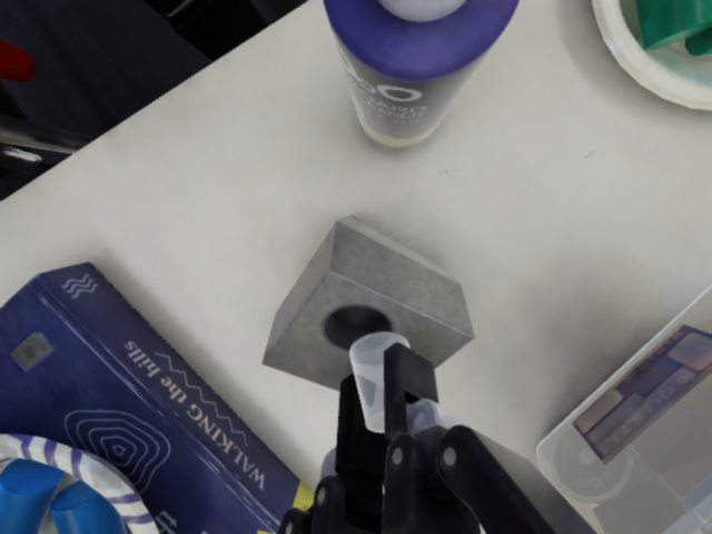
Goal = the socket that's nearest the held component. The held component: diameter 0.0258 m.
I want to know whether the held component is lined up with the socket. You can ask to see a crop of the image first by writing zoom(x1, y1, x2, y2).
zoom(260, 260, 440, 440)
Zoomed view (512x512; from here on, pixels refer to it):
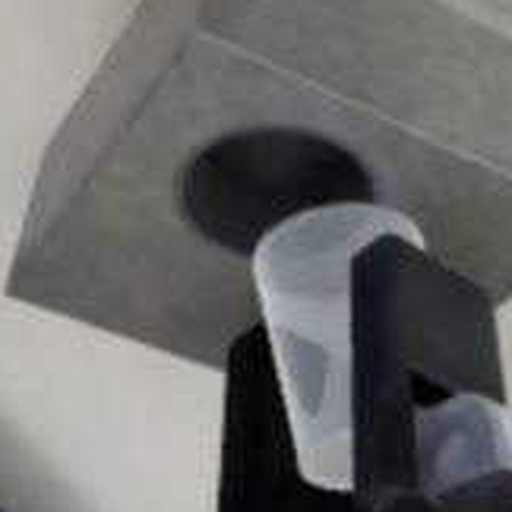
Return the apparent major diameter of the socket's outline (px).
192 px
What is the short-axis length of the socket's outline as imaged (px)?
127 px
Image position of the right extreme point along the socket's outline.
x=374, y=200
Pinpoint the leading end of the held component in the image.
x=338, y=253
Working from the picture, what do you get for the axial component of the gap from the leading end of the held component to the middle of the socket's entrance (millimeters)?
3.3 mm
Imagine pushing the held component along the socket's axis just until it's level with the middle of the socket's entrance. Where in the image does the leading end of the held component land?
x=338, y=235
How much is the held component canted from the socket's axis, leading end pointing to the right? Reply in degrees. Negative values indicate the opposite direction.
-7
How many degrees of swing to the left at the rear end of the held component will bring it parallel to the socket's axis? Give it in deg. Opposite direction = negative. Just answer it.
+7
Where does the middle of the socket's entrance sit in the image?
x=277, y=197
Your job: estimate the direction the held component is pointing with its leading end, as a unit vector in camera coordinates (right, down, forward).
[-0.09, -0.70, 0.71]
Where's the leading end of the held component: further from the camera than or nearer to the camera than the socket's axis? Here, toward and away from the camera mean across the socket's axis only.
further
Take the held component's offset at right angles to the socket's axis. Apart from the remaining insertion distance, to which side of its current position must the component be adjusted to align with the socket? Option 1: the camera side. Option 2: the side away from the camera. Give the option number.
1
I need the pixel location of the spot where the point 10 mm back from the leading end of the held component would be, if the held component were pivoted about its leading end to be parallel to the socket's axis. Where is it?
x=338, y=309
